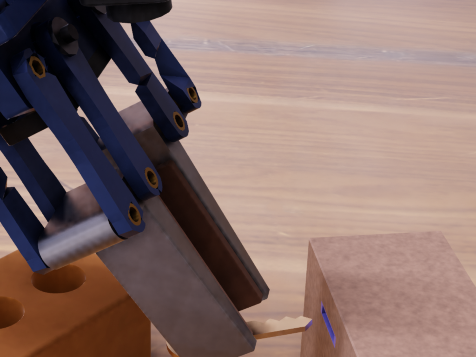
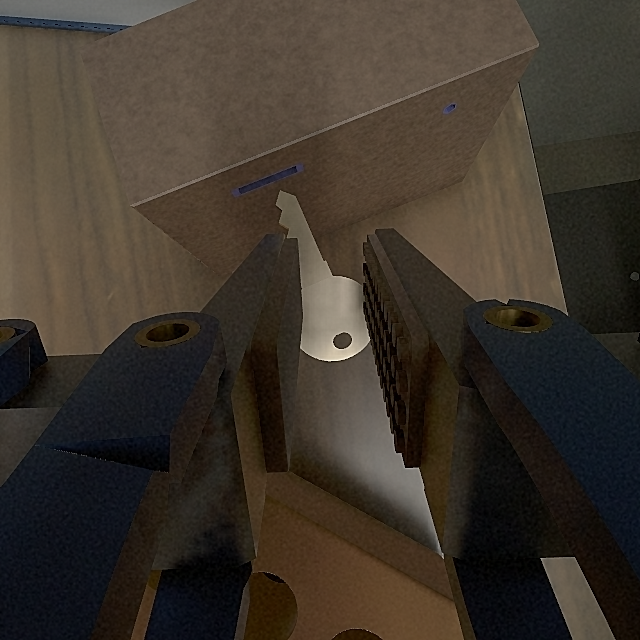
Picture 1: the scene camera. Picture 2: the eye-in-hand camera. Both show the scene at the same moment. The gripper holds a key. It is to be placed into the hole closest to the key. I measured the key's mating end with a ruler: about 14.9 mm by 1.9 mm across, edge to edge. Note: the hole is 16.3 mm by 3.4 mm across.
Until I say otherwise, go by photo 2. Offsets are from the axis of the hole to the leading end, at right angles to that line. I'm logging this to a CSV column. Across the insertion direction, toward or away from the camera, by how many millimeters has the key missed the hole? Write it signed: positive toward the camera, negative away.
2.8
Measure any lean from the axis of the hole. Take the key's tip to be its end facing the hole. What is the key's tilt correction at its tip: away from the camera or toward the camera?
The tip needs 6° away from the camera.
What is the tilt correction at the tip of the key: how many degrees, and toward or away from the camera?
6° away from the camera
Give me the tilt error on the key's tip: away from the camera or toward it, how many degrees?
Toward the camera, 6°
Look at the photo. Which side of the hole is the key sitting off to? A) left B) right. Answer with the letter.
B
